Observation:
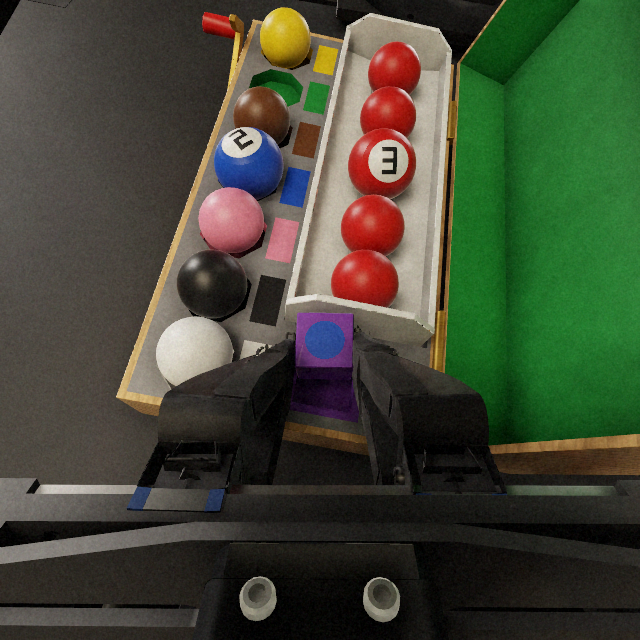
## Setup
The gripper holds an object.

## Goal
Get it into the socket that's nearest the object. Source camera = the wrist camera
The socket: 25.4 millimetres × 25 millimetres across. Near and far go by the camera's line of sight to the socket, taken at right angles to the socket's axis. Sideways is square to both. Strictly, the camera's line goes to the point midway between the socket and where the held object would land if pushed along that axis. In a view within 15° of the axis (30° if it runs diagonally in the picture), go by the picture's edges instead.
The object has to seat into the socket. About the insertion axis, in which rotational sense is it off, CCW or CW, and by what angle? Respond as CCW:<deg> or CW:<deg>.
CCW:9
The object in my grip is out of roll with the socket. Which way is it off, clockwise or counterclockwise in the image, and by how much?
Counterclockwise, by 9°.
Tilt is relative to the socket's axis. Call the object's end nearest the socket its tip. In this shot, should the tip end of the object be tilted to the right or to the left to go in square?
It should be tilted to the left.
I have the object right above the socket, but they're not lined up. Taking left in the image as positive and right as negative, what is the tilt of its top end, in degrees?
6°
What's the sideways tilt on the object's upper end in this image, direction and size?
Left, 6°
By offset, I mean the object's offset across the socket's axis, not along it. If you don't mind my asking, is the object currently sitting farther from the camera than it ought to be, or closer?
farther
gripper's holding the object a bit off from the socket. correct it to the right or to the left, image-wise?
to the right
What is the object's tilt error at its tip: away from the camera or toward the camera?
The tip is off by 6° away from the camera.
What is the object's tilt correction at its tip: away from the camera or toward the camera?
The tip needs 6° toward the camera.
